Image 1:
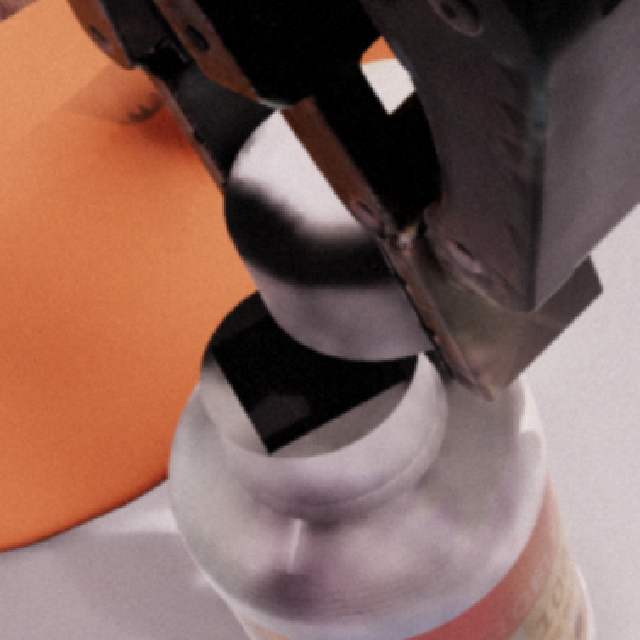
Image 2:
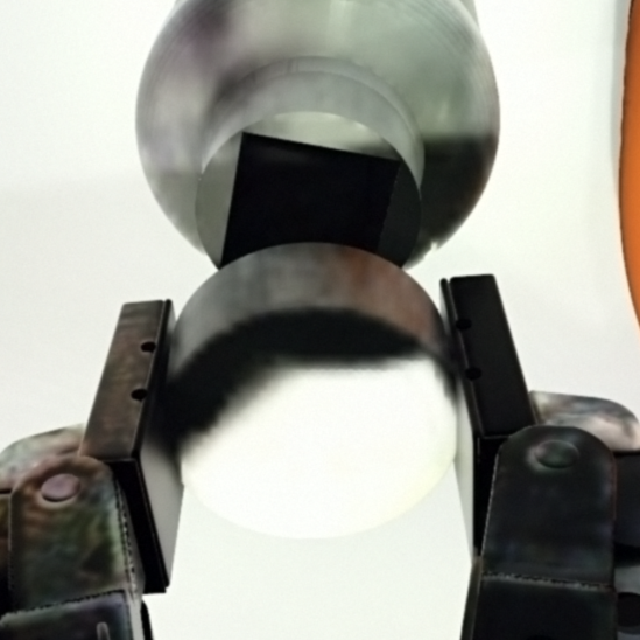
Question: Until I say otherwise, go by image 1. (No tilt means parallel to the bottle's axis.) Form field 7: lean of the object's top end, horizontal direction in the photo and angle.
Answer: Left, 2°

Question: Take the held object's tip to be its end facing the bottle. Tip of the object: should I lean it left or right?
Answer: Left.

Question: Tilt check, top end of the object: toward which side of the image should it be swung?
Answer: Right

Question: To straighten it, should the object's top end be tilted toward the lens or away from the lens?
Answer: Toward the lens, 3 degrees.

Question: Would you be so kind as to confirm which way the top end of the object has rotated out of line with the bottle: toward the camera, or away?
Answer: Away

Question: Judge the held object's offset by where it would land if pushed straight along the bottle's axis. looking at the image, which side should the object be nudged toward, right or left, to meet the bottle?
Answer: left

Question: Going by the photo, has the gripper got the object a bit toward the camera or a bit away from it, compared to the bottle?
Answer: A bit away from the camera, 7 mm.
